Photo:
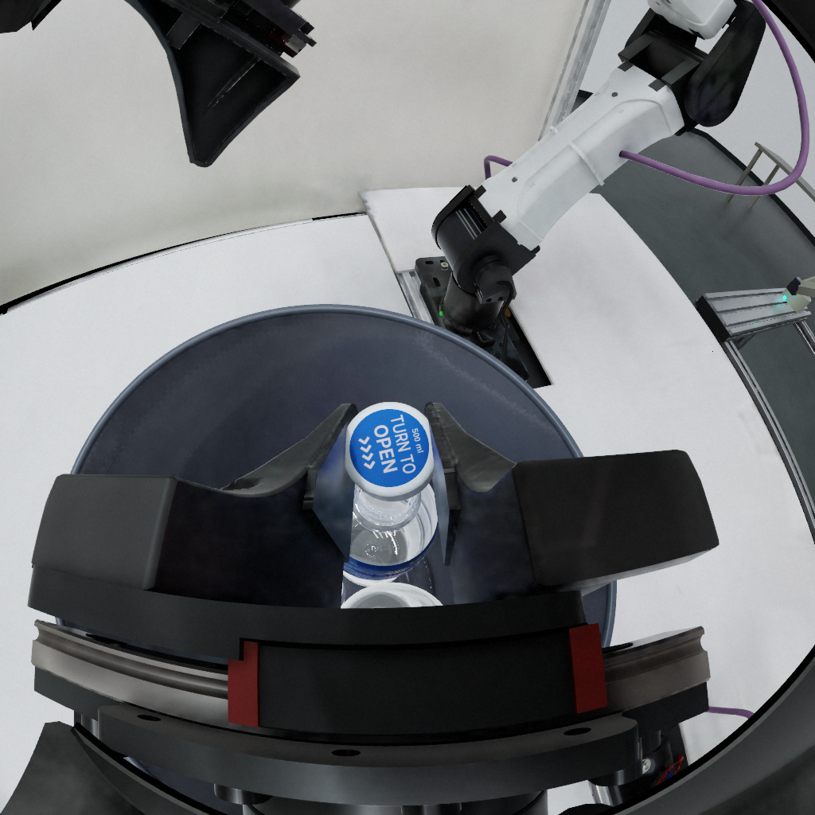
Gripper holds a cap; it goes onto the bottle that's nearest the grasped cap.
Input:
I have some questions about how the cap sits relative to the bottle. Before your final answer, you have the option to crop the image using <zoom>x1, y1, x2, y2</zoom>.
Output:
<zoom>330, 380, 480, 530</zoom>
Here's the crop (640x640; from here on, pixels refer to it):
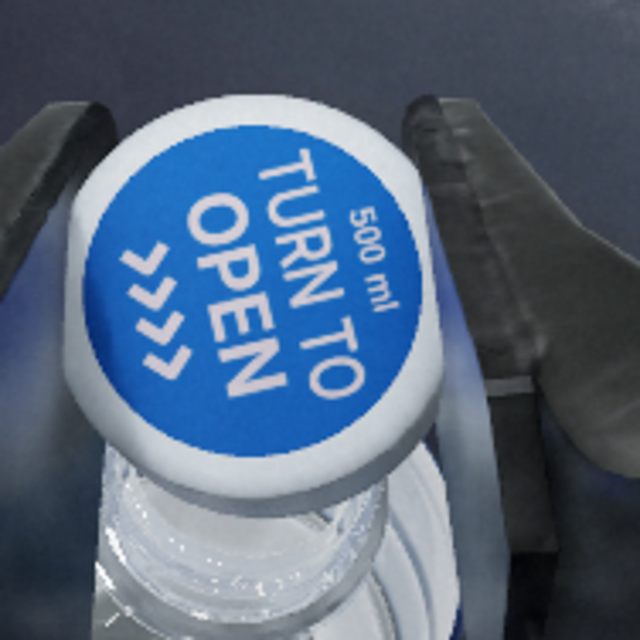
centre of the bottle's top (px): (247,443)
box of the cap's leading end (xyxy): [75, 143, 459, 518]
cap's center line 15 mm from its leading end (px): (252,292)
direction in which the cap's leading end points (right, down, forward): [0.03, 0.29, 0.96]
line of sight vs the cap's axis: 10°
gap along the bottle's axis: 0.0243 m
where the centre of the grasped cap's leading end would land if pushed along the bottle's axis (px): (244,419)
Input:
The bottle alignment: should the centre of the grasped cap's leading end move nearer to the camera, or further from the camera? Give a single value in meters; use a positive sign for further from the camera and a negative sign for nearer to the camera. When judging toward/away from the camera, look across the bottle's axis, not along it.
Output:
-0.0022
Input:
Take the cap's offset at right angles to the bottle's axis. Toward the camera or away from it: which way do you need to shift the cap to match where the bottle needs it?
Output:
Toward
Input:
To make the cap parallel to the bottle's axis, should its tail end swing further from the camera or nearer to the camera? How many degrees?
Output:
further, 13°
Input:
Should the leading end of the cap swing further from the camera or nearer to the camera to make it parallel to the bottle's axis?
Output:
nearer
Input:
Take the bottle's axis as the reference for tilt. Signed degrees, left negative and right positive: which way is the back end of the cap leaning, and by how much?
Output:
-6°
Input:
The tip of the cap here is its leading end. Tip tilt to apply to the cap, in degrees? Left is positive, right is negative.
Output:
+6°
